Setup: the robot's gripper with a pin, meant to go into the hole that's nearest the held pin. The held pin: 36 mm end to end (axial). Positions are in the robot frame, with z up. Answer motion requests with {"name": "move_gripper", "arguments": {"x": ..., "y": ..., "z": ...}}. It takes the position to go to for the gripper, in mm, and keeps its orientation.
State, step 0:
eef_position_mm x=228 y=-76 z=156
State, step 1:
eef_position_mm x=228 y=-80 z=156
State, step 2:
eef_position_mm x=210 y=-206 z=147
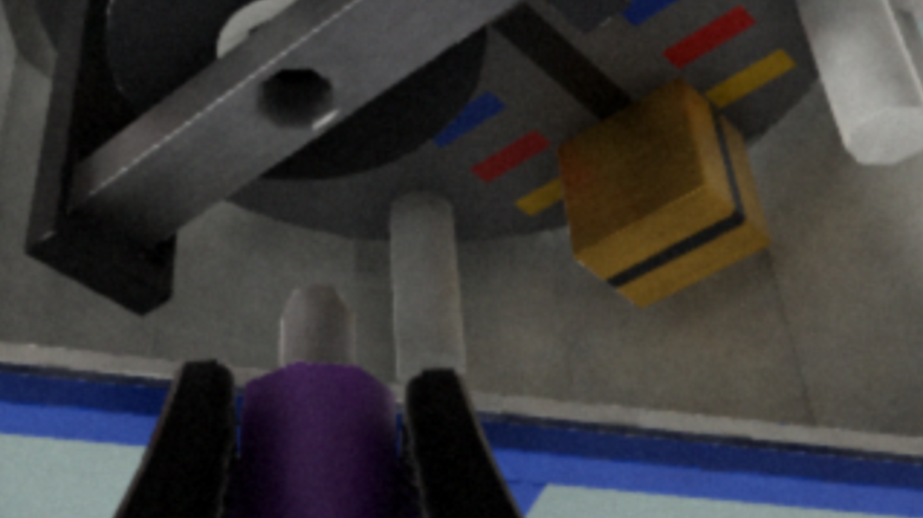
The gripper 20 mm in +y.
{"name": "move_gripper", "arguments": {"x": 210, "y": -186, "z": 147}}
